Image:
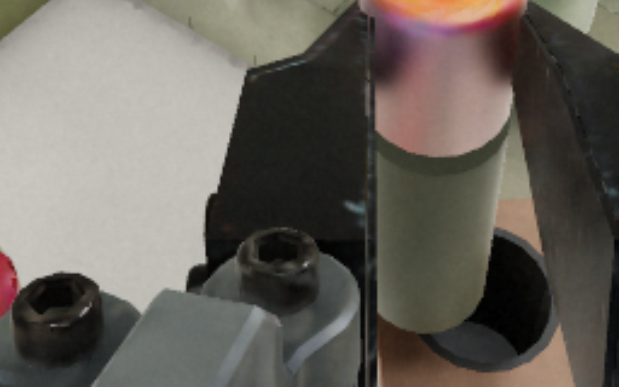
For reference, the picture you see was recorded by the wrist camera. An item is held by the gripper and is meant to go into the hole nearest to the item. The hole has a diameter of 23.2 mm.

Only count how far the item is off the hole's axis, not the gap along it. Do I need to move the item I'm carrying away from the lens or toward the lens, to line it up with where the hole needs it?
I need to move it away from the lens.

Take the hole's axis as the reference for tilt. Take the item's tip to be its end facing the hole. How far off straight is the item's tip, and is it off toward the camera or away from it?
2°, away from the camera

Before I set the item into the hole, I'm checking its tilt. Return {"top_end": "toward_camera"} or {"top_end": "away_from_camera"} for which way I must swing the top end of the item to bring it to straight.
{"top_end": "away_from_camera"}

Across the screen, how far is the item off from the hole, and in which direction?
10.0 mm to the left

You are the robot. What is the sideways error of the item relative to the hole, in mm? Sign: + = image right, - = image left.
-10.0 mm
